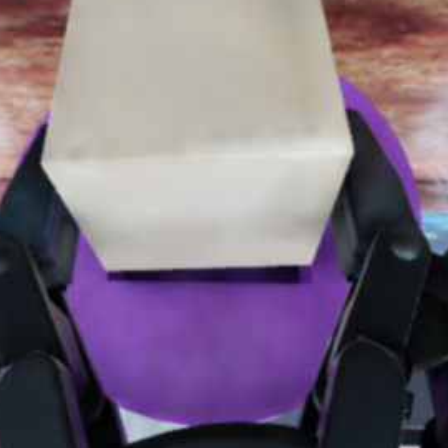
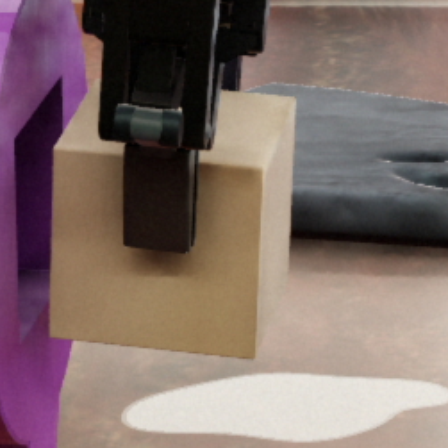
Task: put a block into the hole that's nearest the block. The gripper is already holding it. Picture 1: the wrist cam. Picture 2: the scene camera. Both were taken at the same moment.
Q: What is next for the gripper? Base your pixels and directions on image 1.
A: Swing the block's rear end 3° to the near side, pivoting on its leading end. Turn it 3° clockwise, as seen from its rear end. Shift the block 1.3 mm right. Then slide it straight in.
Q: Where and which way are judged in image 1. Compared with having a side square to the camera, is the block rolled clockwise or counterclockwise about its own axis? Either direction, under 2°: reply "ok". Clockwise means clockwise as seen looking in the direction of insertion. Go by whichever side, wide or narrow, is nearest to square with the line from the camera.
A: Clockwise
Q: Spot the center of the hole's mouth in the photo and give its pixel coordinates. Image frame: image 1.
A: (210, 189)
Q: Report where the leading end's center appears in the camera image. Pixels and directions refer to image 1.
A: (206, 179)
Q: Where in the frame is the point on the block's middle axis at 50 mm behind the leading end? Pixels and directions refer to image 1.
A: (198, 76)
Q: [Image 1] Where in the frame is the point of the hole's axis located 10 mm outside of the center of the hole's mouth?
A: (209, 176)
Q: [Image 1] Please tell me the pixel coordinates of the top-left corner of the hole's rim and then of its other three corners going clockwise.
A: (127, 112), (298, 112), (312, 284), (105, 281)
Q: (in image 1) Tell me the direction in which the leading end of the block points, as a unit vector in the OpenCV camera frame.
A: [0.03, 0.56, 0.83]
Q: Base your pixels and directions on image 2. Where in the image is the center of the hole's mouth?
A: (40, 208)
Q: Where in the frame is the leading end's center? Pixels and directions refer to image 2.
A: (71, 206)
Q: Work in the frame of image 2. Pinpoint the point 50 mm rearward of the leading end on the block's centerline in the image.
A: (240, 223)
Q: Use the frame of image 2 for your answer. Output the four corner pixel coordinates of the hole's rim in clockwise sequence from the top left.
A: (61, 74), (66, 272), (19, 345), (14, 139)
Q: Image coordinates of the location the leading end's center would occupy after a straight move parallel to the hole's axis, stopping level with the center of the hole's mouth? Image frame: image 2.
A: (41, 204)
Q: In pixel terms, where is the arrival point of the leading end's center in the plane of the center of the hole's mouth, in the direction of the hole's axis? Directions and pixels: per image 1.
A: (207, 191)
